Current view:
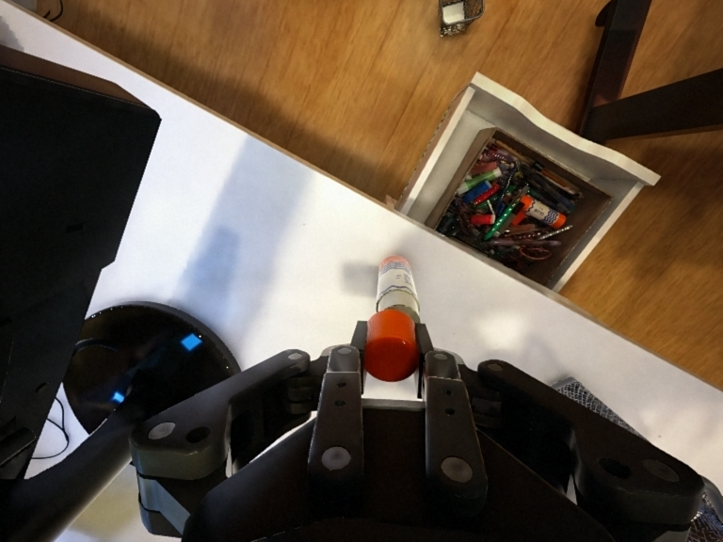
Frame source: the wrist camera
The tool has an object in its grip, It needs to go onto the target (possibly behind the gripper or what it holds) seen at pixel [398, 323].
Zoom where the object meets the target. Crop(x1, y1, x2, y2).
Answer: crop(330, 290, 440, 400)
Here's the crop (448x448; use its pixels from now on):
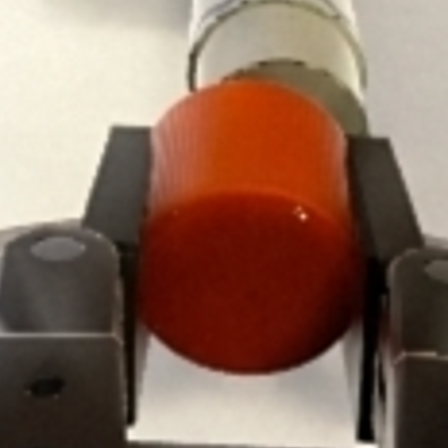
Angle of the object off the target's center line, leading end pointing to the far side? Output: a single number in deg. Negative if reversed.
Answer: -5
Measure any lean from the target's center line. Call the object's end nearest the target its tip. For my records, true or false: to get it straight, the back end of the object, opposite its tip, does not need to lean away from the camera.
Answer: True
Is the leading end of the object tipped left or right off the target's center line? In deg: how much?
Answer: 1° right
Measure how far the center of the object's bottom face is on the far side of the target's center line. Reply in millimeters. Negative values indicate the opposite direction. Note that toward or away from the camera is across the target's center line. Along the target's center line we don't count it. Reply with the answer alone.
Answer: 2
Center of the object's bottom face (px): (246, 167)
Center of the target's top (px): (280, 138)
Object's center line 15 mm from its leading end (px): (245, 239)
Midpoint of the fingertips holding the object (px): (244, 195)
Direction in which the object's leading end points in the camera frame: [0.10, -0.39, 0.92]
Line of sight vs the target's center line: 28°
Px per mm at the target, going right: 7.5
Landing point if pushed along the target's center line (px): (246, 150)
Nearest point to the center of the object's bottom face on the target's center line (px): (282, 155)
